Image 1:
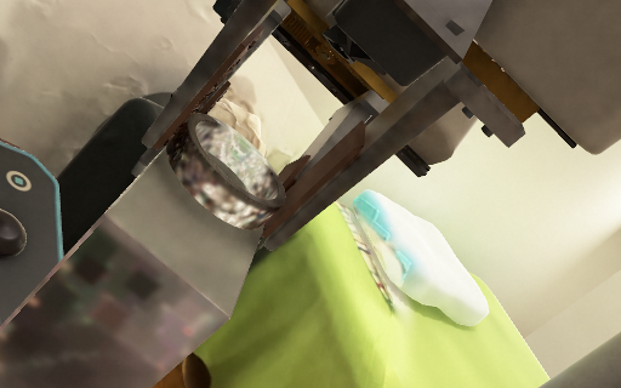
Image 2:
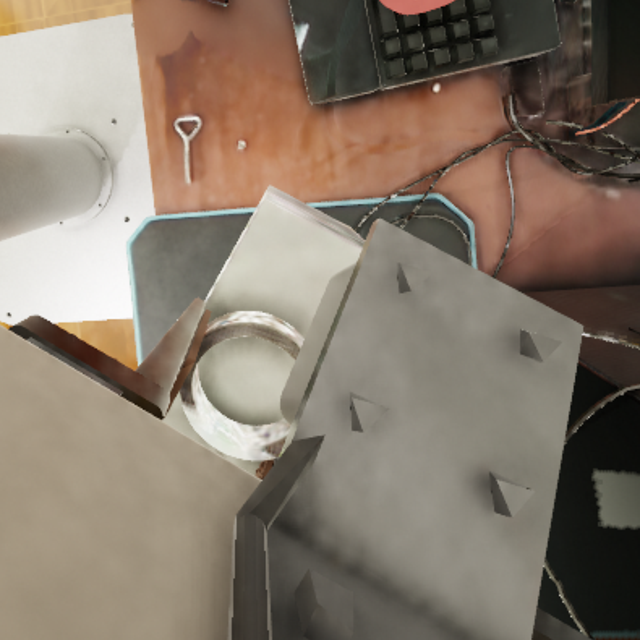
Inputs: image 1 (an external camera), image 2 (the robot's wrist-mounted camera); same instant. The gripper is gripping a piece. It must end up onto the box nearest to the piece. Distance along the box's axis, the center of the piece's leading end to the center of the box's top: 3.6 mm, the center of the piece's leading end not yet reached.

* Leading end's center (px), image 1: [217, 182]
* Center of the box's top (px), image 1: [210, 199]
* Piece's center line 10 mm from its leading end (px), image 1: [235, 163]
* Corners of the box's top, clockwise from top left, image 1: [194, 115], [277, 191], [234, 320], [103, 210]
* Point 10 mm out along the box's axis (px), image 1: [229, 180]
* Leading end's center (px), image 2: [251, 374]
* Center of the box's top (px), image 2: [255, 352]
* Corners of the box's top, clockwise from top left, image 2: [262, 194], [392, 264], [248, 500], [134, 429]
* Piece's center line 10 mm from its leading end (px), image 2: [249, 390]
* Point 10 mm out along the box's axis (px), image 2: [253, 365]
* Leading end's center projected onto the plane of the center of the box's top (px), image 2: [252, 369]
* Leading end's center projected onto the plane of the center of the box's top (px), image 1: [210, 188]
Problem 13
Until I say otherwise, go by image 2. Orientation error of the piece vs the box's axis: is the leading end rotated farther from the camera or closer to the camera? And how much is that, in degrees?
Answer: 1.1° closer
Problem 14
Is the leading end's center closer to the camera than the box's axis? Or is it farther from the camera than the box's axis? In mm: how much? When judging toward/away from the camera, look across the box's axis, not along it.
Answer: 6 mm farther
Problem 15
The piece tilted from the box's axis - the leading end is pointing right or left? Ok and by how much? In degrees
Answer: 0.7° left
